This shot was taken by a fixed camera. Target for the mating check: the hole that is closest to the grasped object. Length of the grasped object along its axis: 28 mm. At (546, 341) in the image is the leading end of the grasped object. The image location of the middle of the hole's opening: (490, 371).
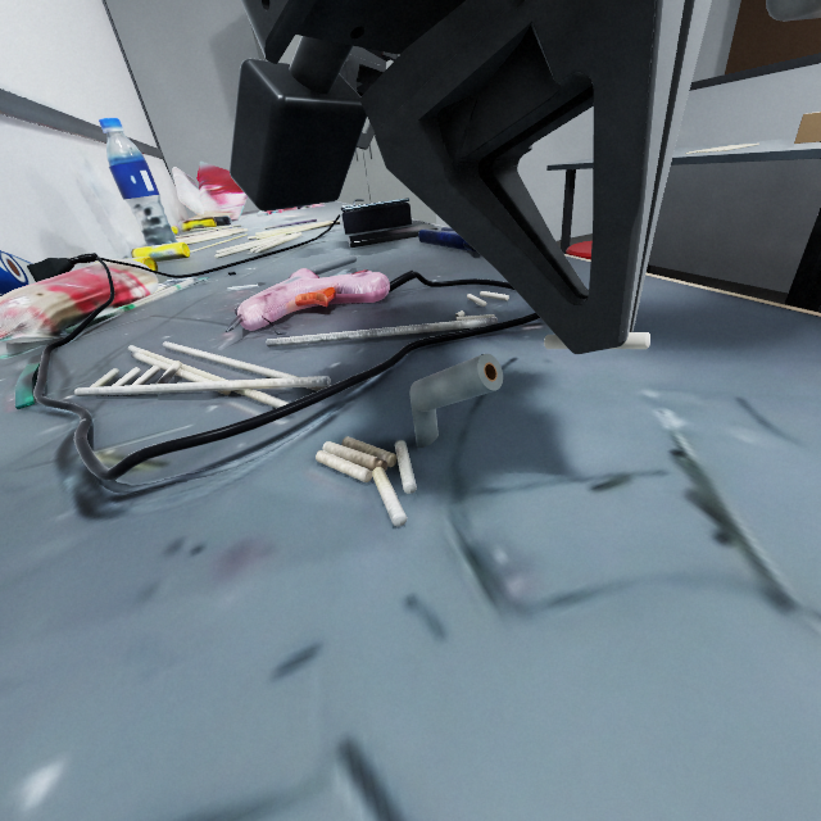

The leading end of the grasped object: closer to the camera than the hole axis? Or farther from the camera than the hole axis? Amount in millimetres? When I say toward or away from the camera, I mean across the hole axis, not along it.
farther, 1 mm
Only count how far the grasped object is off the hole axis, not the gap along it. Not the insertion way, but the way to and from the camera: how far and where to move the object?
1 mm closer to the camera
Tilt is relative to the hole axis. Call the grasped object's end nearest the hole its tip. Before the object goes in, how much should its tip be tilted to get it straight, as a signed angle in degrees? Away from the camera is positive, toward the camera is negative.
+4.6°
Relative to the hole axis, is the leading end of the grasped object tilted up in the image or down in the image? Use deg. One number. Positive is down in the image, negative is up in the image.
-19.1
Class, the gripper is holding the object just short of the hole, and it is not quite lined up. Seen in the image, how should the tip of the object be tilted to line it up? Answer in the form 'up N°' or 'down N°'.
down 19.1°
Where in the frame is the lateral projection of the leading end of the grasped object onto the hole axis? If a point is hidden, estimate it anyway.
(547, 352)
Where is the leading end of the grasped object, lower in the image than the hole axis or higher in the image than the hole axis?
higher
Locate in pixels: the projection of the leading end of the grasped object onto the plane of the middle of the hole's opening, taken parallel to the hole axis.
(490, 362)
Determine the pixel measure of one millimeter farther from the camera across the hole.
1.8
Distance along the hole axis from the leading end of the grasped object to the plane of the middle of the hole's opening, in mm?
23 mm
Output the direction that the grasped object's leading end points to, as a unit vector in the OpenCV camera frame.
[-0.75, -0.10, 0.66]
